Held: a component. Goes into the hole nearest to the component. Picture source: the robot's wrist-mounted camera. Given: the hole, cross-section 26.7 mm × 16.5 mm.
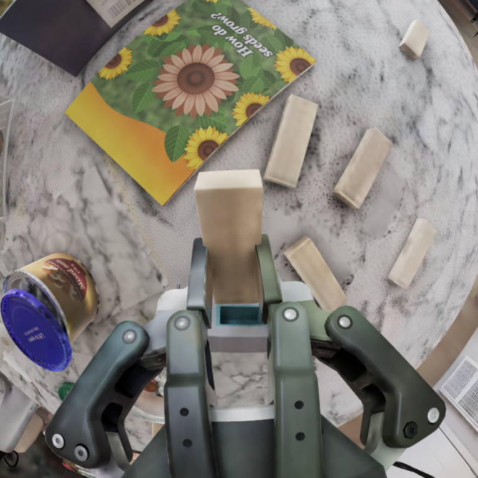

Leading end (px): (236, 294)
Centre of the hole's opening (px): (240, 315)
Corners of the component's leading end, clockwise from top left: (216, 284), (256, 283), (258, 303), (215, 305)
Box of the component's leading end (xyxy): [215, 283, 258, 305]
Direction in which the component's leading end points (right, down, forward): [0.03, 0.74, 0.67]
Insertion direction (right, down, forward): [-0.07, 0.89, 0.45]
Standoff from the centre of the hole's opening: 18 mm
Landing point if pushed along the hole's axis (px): (234, 315)
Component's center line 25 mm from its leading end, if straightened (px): (239, 258)

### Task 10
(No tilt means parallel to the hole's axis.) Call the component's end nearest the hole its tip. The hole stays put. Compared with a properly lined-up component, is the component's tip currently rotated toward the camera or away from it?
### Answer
The tip is rotated 15.6° away from the camera.

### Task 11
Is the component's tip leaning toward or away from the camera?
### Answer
It's leaning away from the camera.

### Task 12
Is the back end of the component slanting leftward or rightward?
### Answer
It slants leftward.
